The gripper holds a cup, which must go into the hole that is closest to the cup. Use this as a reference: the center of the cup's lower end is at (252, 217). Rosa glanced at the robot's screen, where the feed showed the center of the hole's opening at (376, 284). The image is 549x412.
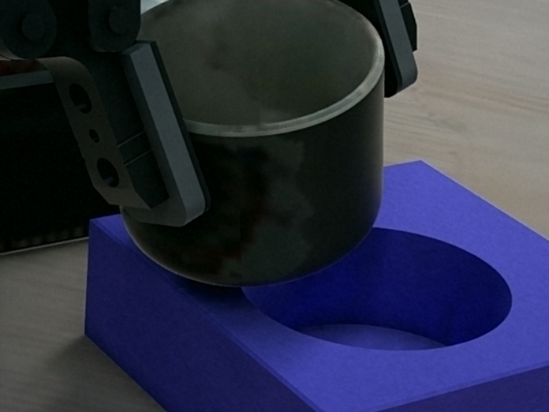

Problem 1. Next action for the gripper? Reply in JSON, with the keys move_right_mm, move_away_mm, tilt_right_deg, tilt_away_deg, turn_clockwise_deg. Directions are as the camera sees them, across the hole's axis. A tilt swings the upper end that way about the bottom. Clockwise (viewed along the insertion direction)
{"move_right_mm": 28.9, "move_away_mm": -3.5, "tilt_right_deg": 5, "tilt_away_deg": 13, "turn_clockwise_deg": 0}
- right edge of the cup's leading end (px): (369, 220)
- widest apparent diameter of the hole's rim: 274 px
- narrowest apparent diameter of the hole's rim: 121 px
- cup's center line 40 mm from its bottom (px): (245, 66)
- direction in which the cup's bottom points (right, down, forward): [-0.01, 0.80, 0.60]
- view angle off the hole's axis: 63.7 degrees
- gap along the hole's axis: 11.7 mm
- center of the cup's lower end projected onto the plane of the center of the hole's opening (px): (248, 264)
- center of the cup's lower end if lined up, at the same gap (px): (381, 237)
